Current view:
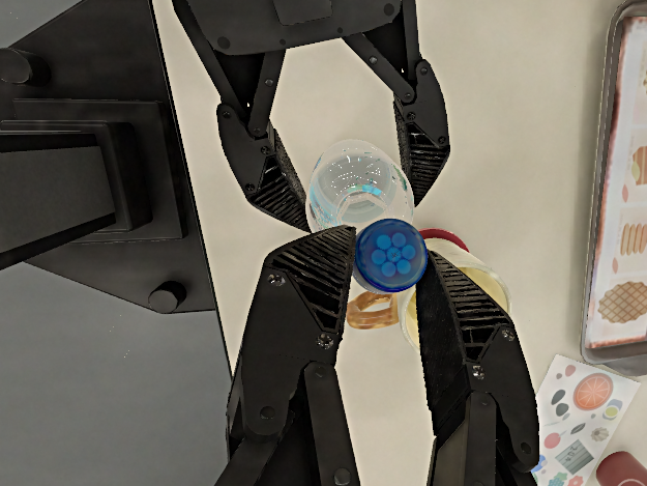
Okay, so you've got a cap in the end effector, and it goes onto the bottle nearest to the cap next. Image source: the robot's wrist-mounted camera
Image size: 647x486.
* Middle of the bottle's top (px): (364, 223)
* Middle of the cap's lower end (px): (383, 258)
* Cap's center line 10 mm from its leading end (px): (389, 256)
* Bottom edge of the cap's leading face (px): (388, 294)
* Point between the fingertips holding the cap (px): (386, 243)
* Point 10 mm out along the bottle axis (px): (365, 228)
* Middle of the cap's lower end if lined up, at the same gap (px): (367, 233)
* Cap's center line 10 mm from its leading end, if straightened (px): (385, 266)
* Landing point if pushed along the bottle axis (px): (379, 246)
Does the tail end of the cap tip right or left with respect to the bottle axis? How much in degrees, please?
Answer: 10.6 degrees right
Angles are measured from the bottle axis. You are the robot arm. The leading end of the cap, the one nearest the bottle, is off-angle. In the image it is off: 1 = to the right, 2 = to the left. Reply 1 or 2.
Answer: 2
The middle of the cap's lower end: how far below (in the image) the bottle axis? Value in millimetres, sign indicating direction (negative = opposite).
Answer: 11.5
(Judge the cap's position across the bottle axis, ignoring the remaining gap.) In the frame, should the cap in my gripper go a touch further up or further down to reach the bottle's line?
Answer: up
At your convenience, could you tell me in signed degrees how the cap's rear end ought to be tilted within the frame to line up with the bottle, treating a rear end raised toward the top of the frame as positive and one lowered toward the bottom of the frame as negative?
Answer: -22.7°
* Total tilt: 25.3 degrees
